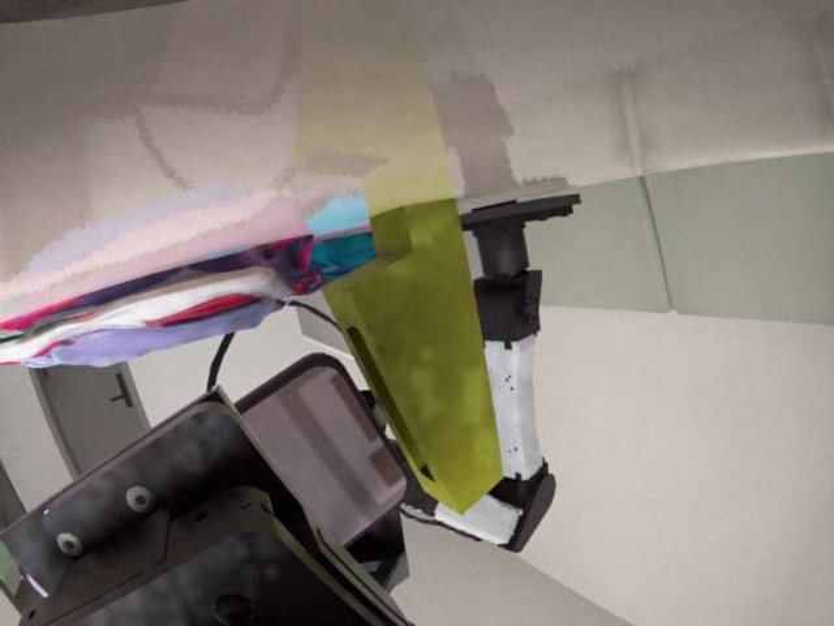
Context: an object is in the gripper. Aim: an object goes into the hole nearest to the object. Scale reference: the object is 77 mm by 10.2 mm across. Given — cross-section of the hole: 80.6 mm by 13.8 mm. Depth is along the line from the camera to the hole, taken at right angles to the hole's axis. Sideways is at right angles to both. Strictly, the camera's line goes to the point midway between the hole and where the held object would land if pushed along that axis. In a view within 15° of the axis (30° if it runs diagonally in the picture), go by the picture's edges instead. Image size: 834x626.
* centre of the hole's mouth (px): x=392, y=410
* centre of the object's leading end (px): x=375, y=421
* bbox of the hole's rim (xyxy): [344, 324, 436, 484]
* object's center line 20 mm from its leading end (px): x=336, y=451
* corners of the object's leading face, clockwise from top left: x=331, y=352, x=339, y=355, x=416, y=481, x=406, y=474
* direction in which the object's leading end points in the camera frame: [0.75, -0.51, 0.42]
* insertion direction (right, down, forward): [0.76, -0.47, 0.45]
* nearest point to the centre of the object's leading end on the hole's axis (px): x=376, y=422
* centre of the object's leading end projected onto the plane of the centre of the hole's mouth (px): x=392, y=410

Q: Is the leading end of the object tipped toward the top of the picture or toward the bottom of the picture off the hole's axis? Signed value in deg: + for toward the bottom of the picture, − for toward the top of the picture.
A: -2

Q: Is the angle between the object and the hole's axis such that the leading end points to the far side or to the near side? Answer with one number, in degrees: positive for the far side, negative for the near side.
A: -2

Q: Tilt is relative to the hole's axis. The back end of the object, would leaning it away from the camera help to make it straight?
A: No

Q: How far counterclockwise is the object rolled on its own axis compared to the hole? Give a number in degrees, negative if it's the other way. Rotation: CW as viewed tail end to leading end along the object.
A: 2
